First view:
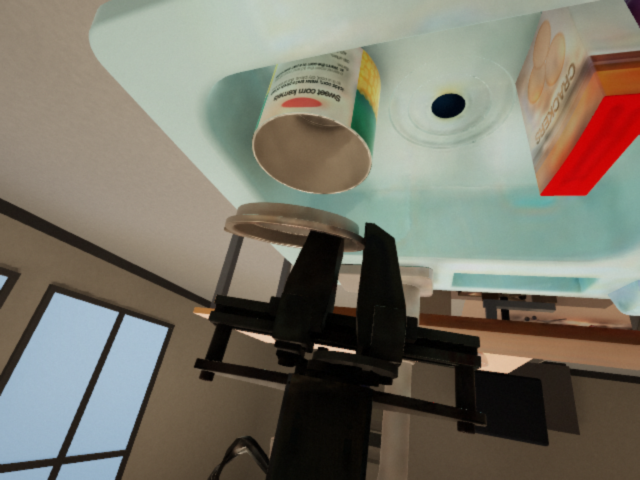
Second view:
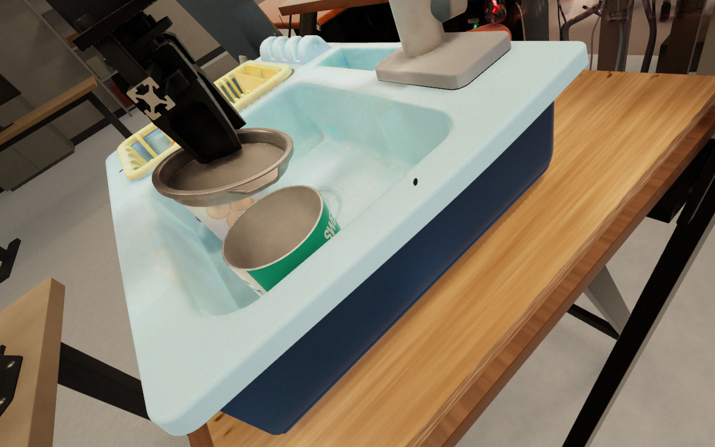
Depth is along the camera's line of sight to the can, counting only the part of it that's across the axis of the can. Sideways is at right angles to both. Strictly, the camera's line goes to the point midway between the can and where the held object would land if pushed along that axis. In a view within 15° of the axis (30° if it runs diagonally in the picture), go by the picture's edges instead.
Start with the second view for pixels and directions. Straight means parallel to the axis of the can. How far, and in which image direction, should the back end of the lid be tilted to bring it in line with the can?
16° to the left
